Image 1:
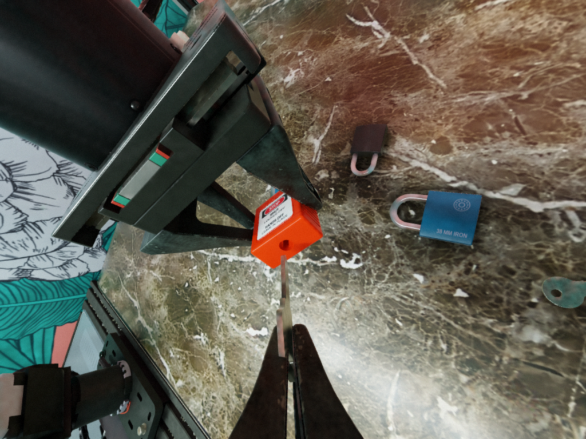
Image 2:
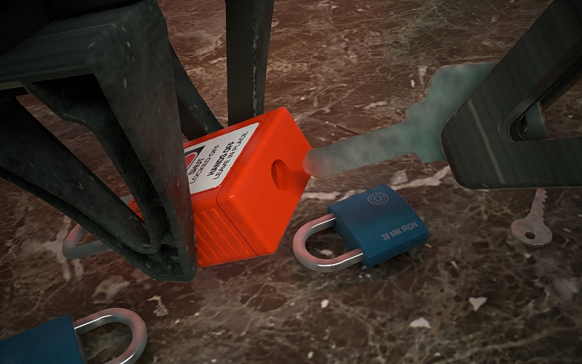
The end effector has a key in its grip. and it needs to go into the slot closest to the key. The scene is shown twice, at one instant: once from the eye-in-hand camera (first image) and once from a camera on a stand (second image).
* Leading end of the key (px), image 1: (284, 256)
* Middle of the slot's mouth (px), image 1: (286, 245)
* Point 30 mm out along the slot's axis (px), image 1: (289, 289)
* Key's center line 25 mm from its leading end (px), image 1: (285, 296)
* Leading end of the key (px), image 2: (305, 166)
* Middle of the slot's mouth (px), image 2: (281, 174)
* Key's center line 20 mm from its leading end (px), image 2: (376, 146)
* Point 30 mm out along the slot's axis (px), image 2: (384, 145)
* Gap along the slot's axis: 8.7 mm
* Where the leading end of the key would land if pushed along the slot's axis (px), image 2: (277, 174)
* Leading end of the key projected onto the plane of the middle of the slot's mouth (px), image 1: (283, 245)
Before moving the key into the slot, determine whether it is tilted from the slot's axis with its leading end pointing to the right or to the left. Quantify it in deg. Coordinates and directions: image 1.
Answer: 0 degrees
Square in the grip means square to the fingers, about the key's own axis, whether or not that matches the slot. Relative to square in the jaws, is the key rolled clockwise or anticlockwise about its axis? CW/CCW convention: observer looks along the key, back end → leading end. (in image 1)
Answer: Anticlockwise
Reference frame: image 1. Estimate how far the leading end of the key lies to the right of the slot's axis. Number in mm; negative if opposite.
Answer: -1.6
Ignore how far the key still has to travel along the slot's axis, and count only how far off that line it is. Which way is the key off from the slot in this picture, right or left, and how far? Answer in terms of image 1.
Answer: Left, 1.6 mm
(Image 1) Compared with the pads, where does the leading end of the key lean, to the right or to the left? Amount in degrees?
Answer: 2 degrees left
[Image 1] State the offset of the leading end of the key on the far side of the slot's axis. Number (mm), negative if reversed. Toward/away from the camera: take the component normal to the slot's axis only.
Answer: -0.1
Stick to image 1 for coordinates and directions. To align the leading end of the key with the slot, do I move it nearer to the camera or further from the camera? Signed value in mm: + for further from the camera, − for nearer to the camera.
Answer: 0.1
